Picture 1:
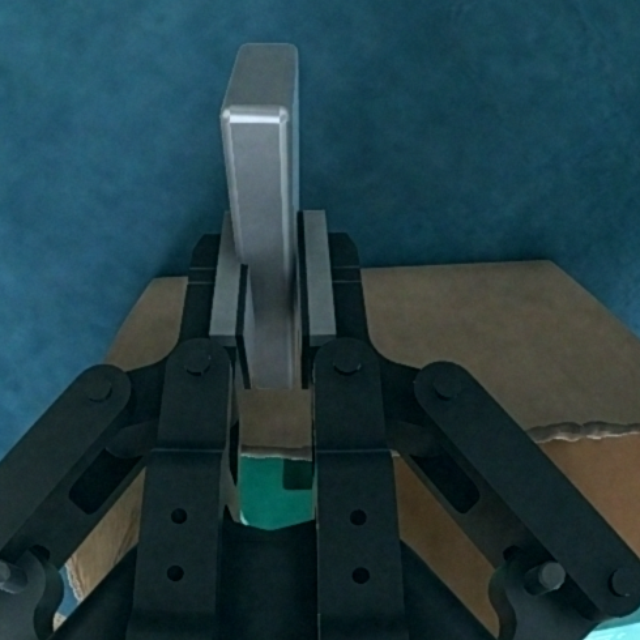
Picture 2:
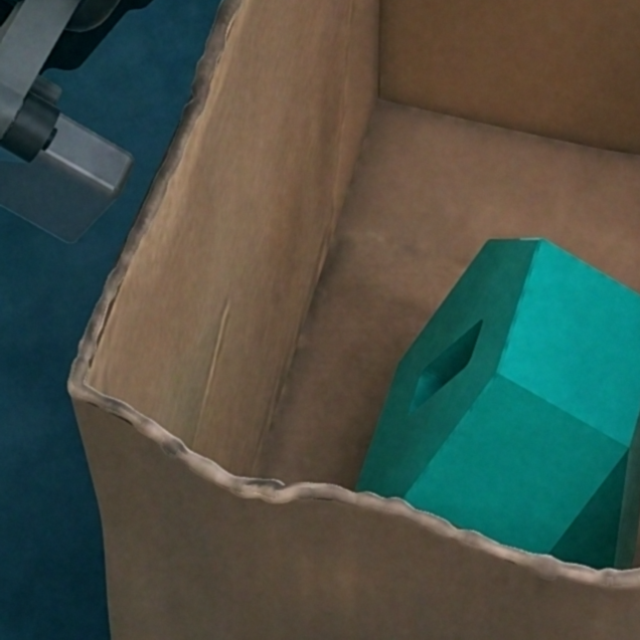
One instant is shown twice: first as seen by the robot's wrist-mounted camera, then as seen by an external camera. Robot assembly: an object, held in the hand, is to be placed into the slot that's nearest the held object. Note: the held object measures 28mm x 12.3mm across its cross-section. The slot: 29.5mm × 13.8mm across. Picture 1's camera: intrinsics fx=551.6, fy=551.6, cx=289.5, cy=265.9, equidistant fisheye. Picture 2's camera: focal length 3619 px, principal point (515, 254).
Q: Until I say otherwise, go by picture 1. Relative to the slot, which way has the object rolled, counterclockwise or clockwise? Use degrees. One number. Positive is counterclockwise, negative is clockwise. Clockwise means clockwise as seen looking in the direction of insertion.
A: -3
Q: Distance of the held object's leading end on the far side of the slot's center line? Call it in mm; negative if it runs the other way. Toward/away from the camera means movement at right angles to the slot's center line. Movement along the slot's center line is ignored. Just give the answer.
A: +2.0
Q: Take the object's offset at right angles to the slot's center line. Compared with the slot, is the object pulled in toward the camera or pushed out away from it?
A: Pushed out
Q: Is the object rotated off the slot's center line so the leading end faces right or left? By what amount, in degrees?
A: 1° left
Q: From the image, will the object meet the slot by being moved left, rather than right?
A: No
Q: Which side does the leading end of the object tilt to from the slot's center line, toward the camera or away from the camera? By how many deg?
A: 0°
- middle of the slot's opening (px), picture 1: (298, 458)
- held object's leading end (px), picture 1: (277, 352)
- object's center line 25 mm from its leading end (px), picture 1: (274, 302)
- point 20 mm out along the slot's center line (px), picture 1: (297, 441)
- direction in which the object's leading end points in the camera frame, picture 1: [0.01, 0.66, 0.75]
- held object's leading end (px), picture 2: (105, 202)
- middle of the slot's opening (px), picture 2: (445, 367)
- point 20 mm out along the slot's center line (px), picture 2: (370, 325)
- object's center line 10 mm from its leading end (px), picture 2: (66, 180)
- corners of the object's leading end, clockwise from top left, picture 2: (139, 155), (120, 198), (72, 248), (91, 207)
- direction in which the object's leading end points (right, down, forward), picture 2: [0.83, 0.49, 0.26]
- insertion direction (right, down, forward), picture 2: [0.83, 0.48, 0.27]
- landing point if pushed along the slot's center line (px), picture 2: (435, 389)
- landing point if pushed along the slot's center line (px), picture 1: (285, 454)
